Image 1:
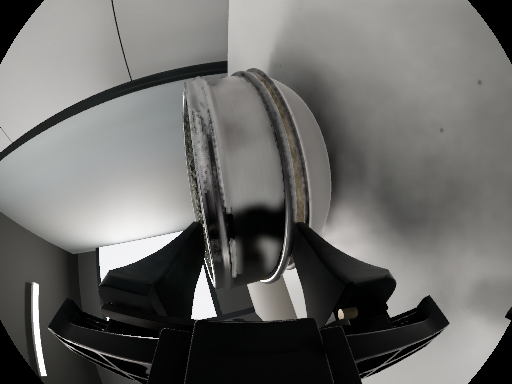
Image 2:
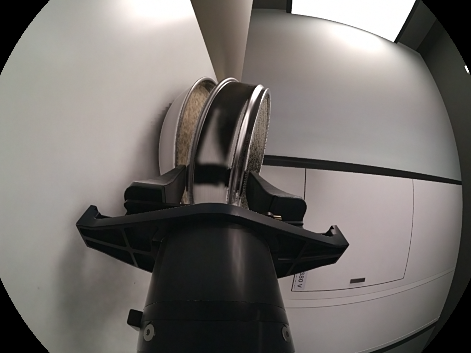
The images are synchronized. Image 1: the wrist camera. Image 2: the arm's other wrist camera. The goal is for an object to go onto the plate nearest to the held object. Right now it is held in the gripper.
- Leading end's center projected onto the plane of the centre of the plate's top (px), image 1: [260, 175]
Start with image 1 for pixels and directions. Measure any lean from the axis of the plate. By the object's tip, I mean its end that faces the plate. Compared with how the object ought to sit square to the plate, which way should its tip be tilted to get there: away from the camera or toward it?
Toward it
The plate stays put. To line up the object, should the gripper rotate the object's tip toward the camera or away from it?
Rotate the tip 7.6° toward the camera.
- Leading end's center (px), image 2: [223, 154]
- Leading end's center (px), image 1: [240, 179]
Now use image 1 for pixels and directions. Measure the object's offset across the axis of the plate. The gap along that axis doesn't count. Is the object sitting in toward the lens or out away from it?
in
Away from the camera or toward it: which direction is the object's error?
Toward the camera.
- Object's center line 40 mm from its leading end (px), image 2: [251, 160]
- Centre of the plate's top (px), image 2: [211, 151]
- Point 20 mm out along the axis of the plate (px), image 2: [224, 151]
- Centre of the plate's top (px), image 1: [256, 171]
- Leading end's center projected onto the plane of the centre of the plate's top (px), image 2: [208, 153]
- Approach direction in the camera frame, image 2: [-0.99, -0.09, 0.15]
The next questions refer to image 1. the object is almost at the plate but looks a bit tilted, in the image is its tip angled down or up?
its tip is angled down.
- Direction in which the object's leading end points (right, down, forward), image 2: [-0.96, -0.22, 0.20]
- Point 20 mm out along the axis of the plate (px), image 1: [239, 175]
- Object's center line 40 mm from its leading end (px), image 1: [201, 185]
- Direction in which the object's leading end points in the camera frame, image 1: [0.92, -0.16, 0.35]
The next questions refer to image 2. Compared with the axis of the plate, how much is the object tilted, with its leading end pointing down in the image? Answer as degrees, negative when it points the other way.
-7.3
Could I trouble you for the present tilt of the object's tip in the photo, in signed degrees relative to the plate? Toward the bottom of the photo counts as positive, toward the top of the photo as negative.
-7.3°
